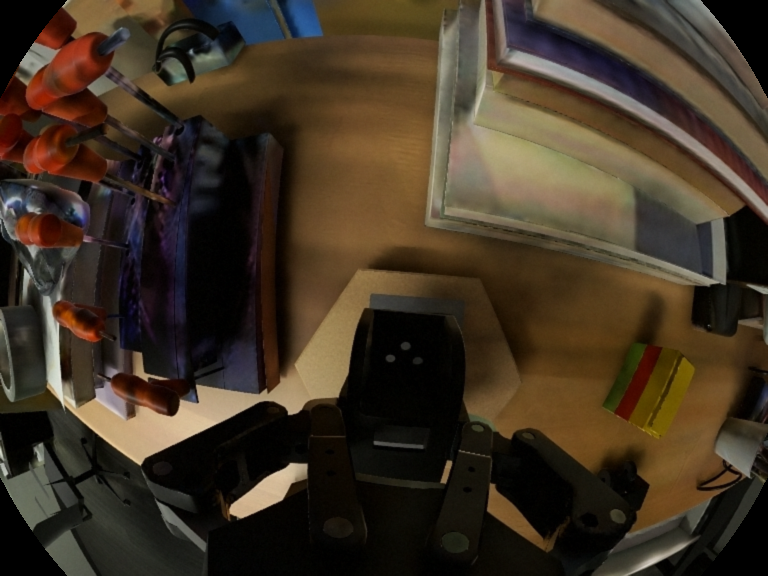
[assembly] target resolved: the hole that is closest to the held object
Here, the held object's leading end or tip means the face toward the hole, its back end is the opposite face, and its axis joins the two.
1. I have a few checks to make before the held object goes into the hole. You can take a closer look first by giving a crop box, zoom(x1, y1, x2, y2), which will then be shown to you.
zoom(270, 220, 540, 490)
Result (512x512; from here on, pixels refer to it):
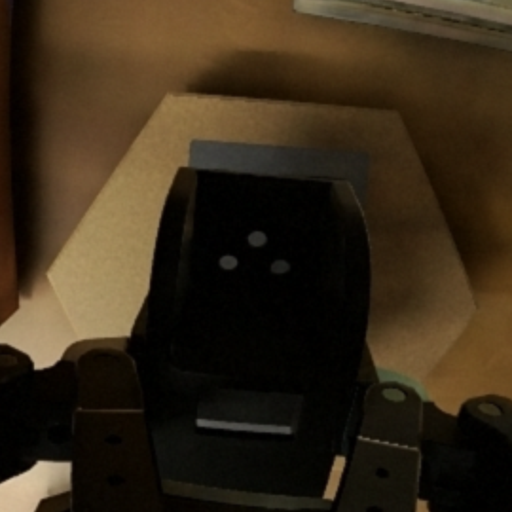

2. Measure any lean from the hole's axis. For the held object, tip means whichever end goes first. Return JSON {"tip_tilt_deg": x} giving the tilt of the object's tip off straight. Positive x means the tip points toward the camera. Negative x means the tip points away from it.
{"tip_tilt_deg": 13}

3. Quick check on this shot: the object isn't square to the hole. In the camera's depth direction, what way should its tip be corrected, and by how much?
Away from the camera, 13°

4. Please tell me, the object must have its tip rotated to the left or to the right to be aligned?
To the left.

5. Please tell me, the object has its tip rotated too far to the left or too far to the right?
Too far to the right.

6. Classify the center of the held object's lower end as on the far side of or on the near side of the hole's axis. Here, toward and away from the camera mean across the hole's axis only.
near side

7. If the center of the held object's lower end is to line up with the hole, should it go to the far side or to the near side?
far side

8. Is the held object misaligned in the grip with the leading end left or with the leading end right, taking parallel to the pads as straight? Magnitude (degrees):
left, 1°

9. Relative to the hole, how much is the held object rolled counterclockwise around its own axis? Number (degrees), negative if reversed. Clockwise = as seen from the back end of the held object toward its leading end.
-1
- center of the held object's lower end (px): x=248, y=310
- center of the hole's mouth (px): x=266, y=299
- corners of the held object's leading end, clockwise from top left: x=177, y=164, x=350, y=181, x=304, y=422, x=163, y=409
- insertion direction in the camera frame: [0.06, 0.03, 1.00]
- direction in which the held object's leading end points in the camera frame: [0.07, -0.20, 0.98]
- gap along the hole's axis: 29.1 mm
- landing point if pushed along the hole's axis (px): x=248, y=285
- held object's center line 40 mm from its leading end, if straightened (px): x=247, y=364
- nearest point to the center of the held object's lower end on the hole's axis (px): x=269, y=327
